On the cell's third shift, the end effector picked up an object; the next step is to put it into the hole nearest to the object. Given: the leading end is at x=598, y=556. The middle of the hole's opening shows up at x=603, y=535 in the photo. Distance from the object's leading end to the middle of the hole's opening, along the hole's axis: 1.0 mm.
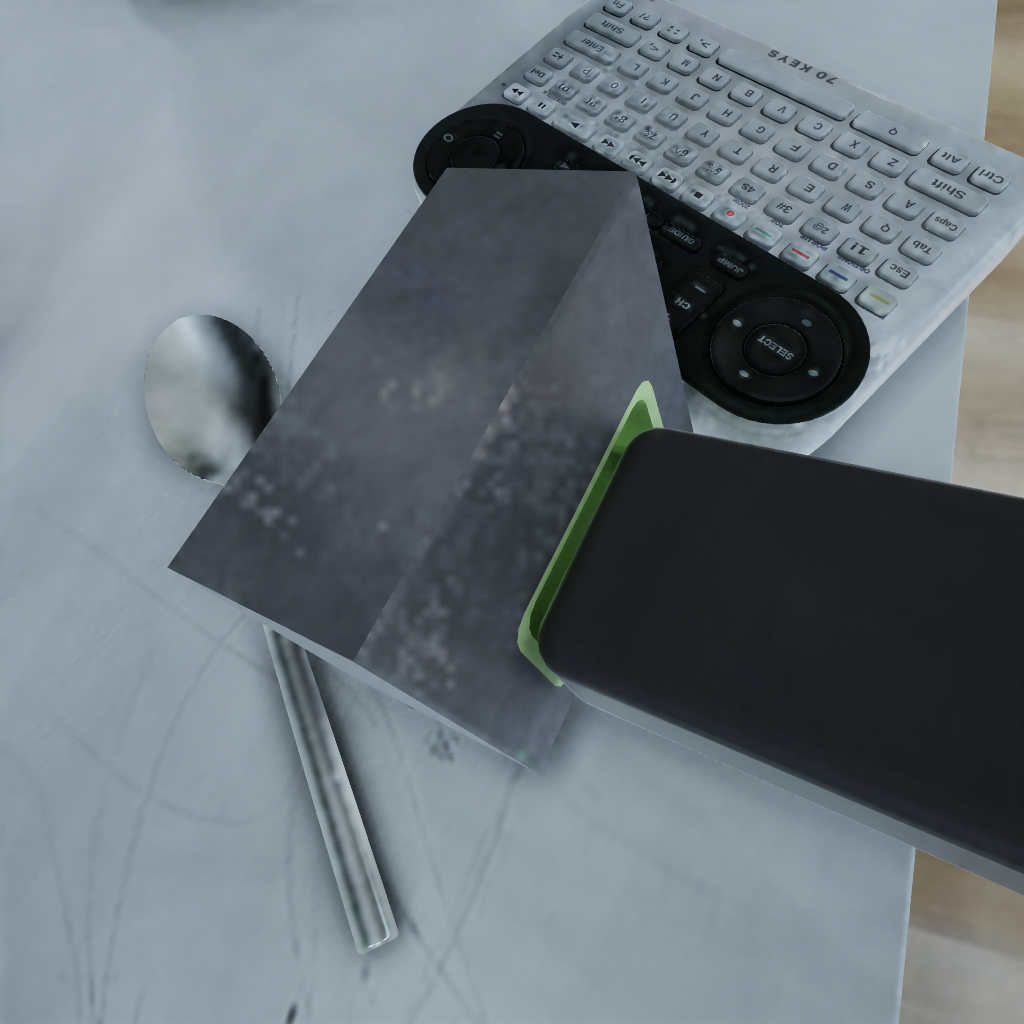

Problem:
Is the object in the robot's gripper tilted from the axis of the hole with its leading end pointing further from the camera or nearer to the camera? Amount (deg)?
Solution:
1° further
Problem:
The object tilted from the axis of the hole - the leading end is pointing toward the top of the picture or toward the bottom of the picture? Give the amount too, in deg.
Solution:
1° down
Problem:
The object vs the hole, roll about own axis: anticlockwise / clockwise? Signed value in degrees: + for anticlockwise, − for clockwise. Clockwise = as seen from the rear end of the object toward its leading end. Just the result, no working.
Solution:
0
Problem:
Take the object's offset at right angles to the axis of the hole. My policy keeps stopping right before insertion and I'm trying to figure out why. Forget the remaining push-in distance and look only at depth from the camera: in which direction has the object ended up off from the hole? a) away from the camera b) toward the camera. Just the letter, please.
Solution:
b
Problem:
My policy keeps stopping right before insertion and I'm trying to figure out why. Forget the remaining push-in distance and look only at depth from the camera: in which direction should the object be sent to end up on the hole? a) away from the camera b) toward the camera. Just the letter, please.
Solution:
a
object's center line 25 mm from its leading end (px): x=740, y=601
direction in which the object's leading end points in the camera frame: [-0.82, -0.25, 0.51]
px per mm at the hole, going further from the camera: 2.2
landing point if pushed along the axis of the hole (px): x=593, y=555
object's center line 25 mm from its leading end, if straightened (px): x=740, y=603
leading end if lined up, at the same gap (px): x=608, y=536
